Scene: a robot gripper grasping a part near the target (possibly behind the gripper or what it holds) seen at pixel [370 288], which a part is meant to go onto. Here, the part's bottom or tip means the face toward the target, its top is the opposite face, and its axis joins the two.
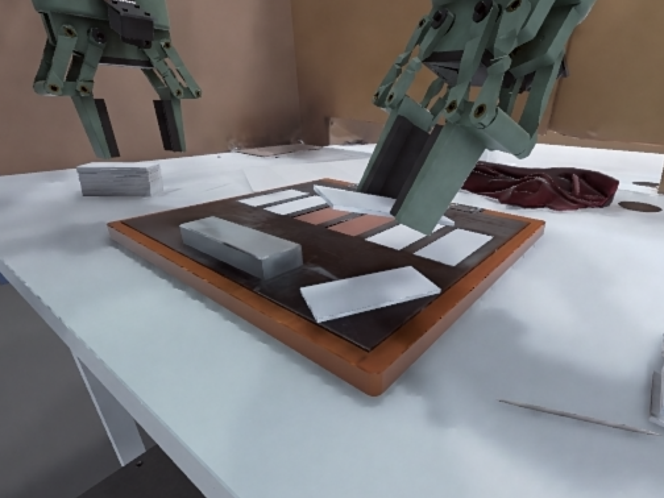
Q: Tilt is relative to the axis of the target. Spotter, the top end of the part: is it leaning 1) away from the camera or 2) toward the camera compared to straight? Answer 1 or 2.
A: 1

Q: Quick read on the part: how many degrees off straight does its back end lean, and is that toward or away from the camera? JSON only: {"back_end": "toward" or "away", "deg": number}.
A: {"back_end": "away", "deg": 3}

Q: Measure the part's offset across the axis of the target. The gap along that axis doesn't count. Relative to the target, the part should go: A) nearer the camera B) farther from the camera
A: A

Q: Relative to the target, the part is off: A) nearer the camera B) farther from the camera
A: B

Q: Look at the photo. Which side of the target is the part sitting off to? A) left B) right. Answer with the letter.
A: B

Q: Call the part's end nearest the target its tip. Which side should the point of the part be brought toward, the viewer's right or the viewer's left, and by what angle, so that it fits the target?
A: The viewer's right, 14°

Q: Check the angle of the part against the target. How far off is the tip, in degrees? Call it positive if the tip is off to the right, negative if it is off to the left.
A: -14°
